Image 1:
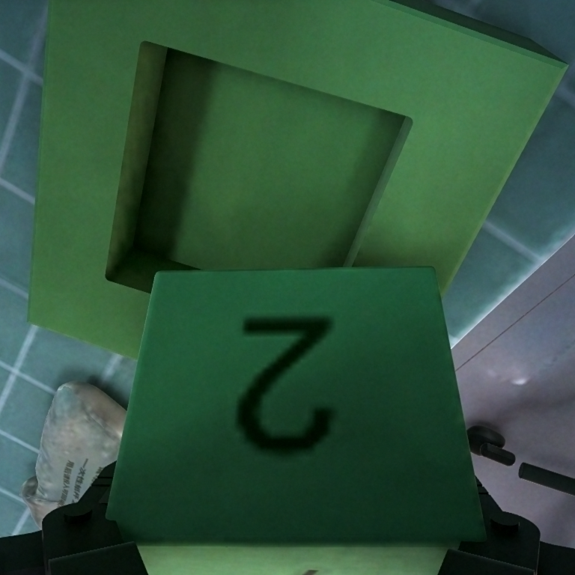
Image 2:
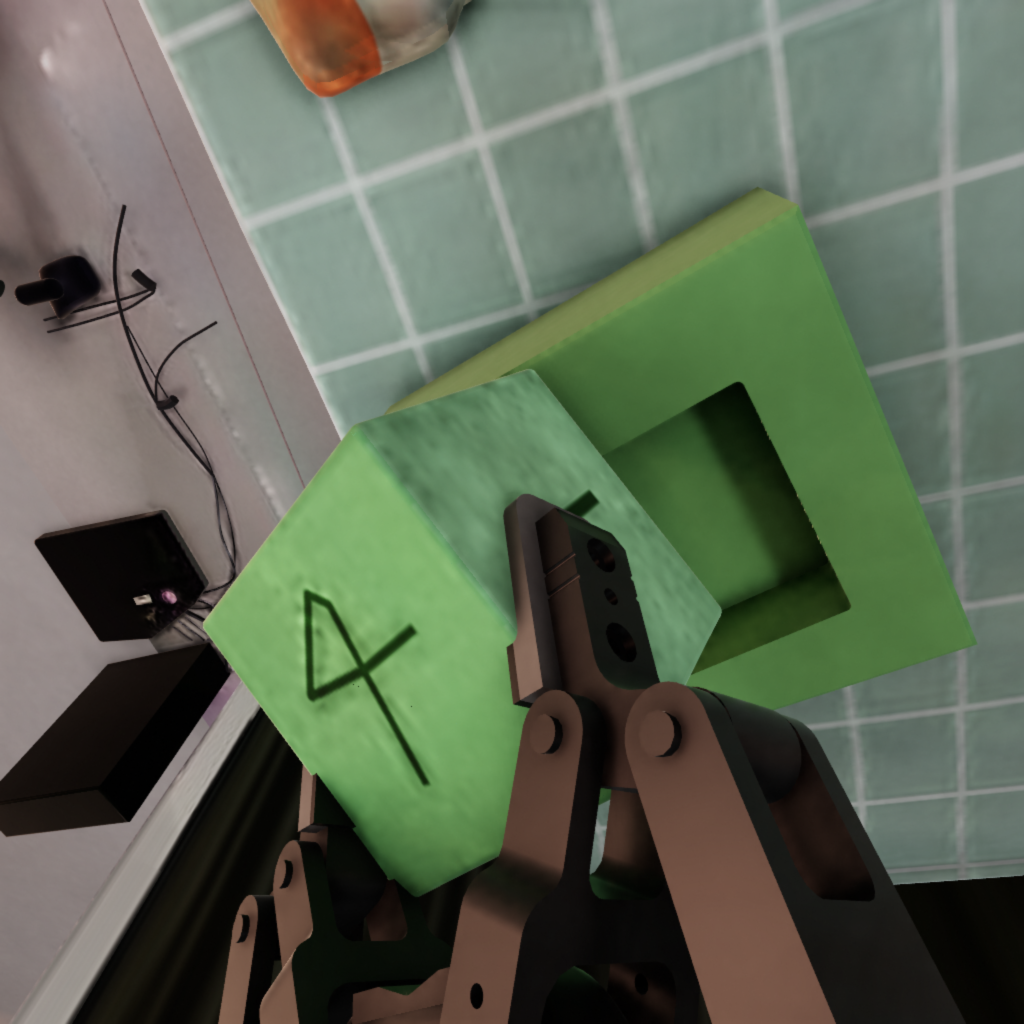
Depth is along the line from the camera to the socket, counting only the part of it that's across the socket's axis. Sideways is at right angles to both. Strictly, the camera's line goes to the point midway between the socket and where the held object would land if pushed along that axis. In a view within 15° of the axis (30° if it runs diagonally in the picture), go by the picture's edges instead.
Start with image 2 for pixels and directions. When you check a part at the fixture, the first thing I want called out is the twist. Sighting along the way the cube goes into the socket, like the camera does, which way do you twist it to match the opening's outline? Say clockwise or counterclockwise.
clockwise
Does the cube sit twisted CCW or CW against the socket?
It sits twisted 14° CCW.
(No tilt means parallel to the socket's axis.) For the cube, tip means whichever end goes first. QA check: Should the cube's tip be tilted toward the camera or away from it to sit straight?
The tip should be tilted 10° toward the camera.
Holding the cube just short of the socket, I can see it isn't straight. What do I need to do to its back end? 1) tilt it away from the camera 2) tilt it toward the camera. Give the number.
1
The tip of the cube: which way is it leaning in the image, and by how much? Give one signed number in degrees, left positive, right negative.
-21°
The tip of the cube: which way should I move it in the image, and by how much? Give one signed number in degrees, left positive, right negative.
21°
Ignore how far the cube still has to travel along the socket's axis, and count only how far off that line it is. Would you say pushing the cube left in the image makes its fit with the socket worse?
Yes
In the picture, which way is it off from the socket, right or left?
left
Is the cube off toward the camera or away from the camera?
toward the camera
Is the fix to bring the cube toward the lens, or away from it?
Away from the lens, 11.1 mm.
